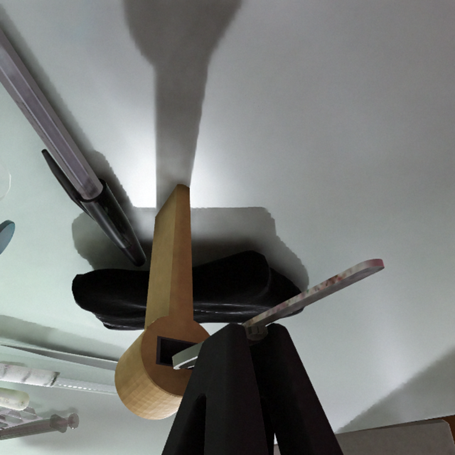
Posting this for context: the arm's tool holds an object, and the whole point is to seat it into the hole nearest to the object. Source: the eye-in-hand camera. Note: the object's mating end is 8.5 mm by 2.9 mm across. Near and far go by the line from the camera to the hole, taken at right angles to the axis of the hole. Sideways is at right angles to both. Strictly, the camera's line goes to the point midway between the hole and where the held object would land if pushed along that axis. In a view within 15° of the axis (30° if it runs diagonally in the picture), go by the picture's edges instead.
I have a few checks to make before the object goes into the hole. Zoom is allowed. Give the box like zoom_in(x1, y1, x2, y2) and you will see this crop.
zoom_in(120, 320, 220, 420)
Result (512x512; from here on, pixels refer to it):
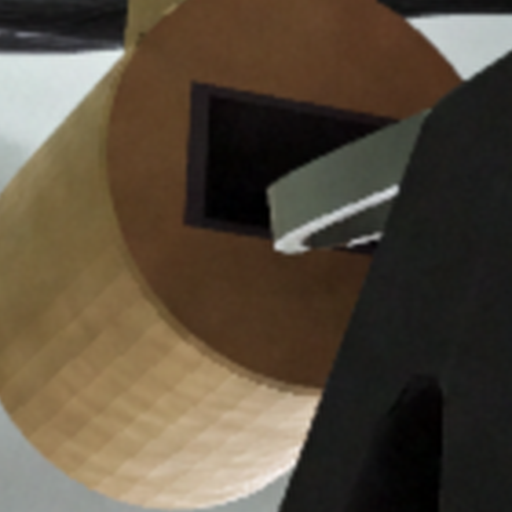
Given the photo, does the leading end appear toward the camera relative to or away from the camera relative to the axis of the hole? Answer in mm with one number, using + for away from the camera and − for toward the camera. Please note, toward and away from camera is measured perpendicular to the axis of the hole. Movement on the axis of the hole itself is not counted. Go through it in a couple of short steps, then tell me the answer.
Leading end at (308, 223), hole at (312, 173)
Gap along the axis ≈ 5.8 mm
Pushed straight in, it lands at (267, 259)
Its miss has a component of 89.9 px toward the camera
Scale that way ≈ 15.31 px/mm
Offset = 89.9 / 15.31 = 5.9 mm
=> -5.9
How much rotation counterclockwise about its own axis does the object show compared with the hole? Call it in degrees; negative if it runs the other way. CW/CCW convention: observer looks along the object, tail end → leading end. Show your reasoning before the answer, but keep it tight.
Across its leading end, its midline runs from (305, 197) to (312, 250)
Matched to the hole, that would run from (311, 197) to (306, 250)
So it's rolled about 13° counterclockwise
=> 13
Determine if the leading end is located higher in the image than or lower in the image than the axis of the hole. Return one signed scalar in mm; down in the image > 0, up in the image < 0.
2.0
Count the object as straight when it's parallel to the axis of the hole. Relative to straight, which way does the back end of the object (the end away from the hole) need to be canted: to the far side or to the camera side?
Far side
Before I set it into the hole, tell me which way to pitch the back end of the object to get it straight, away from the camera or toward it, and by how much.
Away from the camera by 8°
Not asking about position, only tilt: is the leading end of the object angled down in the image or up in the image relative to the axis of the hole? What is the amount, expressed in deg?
up, 6°
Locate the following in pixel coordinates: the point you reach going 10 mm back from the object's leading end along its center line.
(381, 188)
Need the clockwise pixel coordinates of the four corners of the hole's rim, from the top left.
(209, 94), (414, 132), (414, 252), (203, 217)
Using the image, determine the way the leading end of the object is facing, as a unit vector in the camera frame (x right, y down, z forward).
[-0.45, 0.39, 0.80]
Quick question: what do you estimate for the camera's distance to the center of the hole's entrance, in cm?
16.1 cm
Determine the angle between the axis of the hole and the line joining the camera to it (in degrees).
32°
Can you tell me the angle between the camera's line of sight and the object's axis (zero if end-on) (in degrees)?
24°
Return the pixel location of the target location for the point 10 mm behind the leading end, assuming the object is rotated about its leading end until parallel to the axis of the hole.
(386, 156)
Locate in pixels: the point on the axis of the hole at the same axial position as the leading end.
(353, 136)
